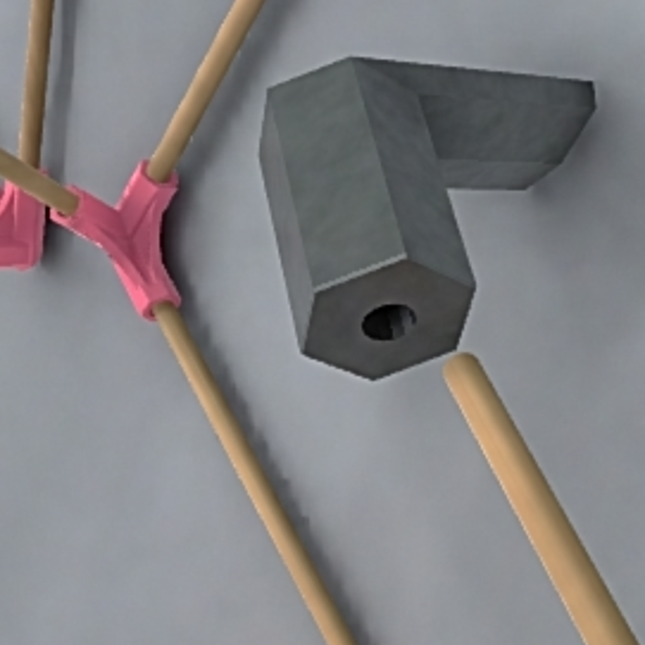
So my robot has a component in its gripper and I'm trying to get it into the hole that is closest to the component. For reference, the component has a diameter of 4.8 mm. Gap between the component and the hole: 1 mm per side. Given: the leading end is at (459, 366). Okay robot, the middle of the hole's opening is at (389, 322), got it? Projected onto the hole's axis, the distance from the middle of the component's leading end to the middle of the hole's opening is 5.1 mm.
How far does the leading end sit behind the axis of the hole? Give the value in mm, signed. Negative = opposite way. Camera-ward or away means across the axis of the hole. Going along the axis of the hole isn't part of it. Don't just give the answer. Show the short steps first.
Leading end at (459, 366), hole at (389, 322)
Gap along the axis ≈ 5.1 mm
Pushed straight in, it lands at (450, 335)
Its miss has a component of 28.0 px away from the viewer
Scale that way ≈ 5.06 px/mm
Offset = 28.0 / 5.06 = 5.5 mm
So: 5.5
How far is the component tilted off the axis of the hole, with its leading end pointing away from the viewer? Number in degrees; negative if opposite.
10
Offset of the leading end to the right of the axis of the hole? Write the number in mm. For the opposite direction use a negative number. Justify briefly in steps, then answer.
Leading end at (459, 366), hole at (389, 322)
Gap along the axis ≈ 5.1 mm
Pushed straight in, it lands at (450, 335)
Its miss has a component of 56.2 px to the right
Scale that way ≈ 8.08 px/mm
Offset = 56.2 / 8.08 = 7.0 mm
So: 7.0
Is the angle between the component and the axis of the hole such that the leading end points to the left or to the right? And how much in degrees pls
Left, 8°
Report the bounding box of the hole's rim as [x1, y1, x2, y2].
[361, 303, 416, 340]
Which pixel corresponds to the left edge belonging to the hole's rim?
(361, 329)
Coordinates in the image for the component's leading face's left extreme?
(441, 373)
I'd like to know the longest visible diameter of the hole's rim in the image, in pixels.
56 px
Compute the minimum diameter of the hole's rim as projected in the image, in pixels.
35 px
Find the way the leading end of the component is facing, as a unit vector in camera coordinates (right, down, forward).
[-0.39, -0.63, 0.68]
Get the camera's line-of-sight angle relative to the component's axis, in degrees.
44°
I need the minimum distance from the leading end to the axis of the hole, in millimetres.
8.9 mm
